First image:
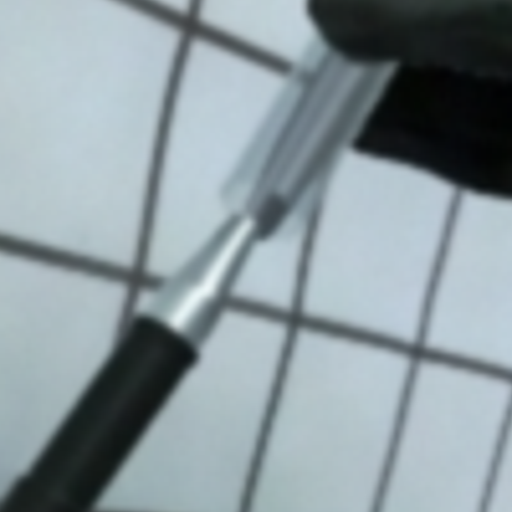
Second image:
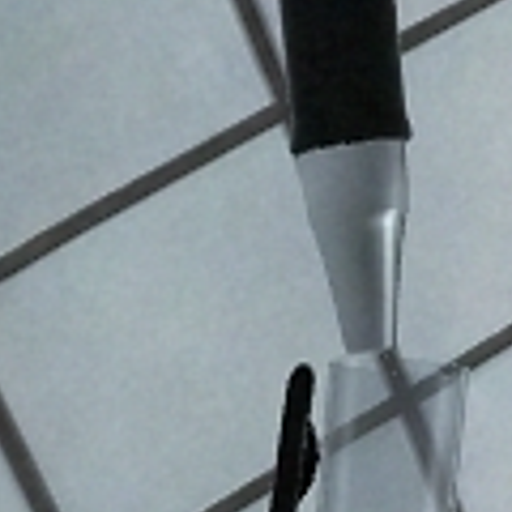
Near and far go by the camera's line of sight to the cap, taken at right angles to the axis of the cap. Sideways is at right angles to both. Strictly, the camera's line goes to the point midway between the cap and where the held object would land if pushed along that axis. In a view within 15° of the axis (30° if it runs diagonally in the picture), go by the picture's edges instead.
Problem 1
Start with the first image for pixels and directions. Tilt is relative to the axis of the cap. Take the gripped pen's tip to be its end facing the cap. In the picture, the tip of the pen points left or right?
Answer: right

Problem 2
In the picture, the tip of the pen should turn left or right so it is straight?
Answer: left

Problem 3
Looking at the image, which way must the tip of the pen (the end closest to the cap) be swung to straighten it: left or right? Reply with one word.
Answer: left

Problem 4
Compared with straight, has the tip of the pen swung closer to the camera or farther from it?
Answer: closer

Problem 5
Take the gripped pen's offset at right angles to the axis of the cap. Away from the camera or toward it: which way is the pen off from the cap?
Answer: away

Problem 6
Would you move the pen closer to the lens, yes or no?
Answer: Yes
